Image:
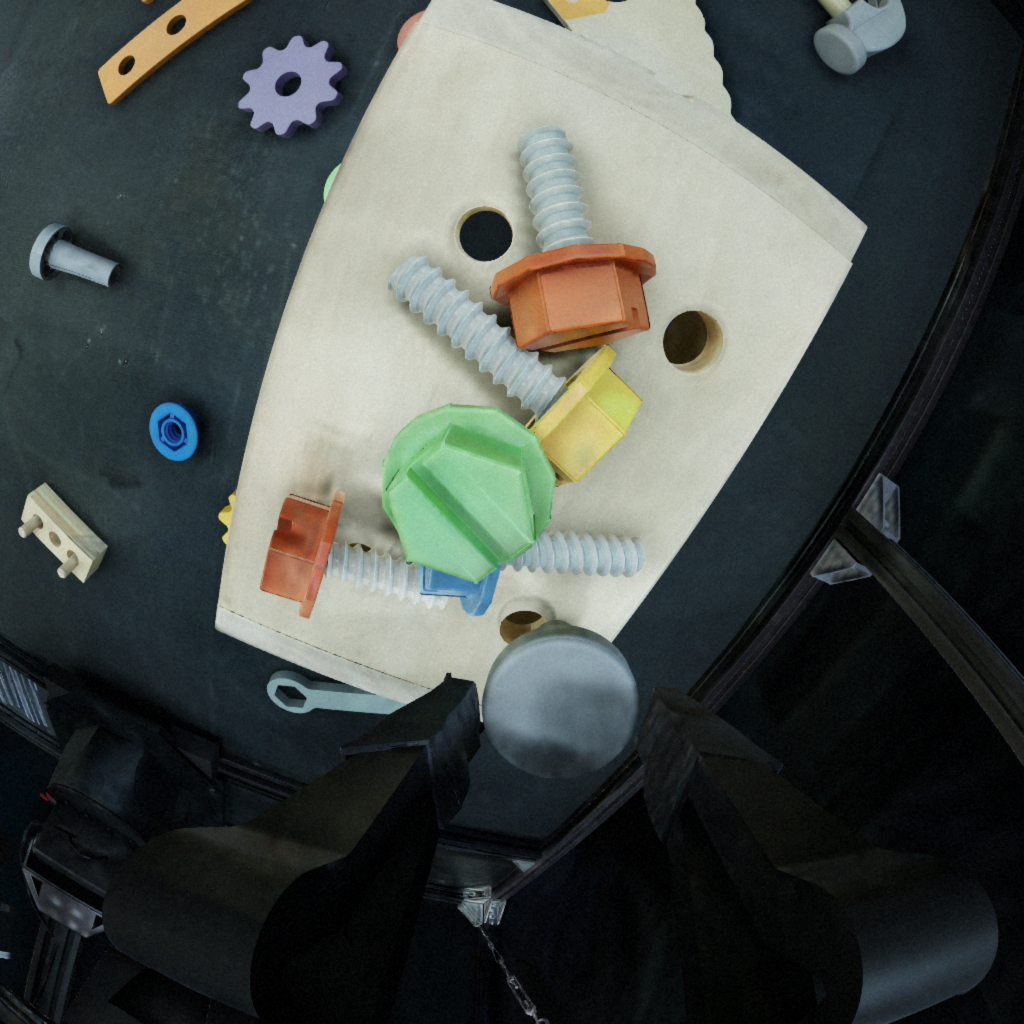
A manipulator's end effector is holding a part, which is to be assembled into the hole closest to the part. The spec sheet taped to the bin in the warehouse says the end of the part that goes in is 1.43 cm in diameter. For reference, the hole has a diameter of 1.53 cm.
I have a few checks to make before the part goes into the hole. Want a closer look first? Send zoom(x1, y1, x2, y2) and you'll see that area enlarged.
zoom(440, 560, 690, 810)
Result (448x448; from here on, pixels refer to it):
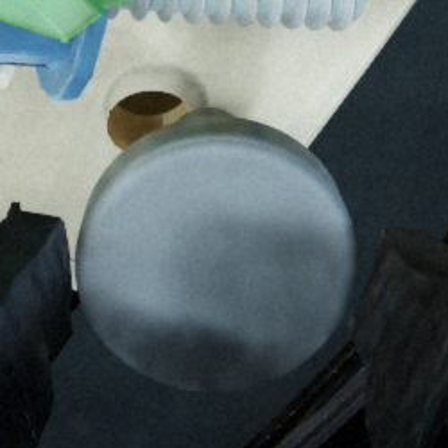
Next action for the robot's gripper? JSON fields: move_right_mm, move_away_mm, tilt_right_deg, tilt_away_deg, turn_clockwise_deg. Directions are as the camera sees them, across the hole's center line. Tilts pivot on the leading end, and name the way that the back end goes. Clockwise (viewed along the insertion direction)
{"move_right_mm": -9.4, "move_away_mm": 0.1, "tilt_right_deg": 2, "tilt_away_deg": 27, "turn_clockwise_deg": 0}
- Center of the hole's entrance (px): (150, 125)
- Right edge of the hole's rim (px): (195, 121)
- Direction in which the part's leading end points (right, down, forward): [0.06, -0.02, 1.00]
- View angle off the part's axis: 15.5°
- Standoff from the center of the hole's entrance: 7.0 mm
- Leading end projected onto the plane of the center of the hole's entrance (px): (204, 120)
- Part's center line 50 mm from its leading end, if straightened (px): (235, 397)
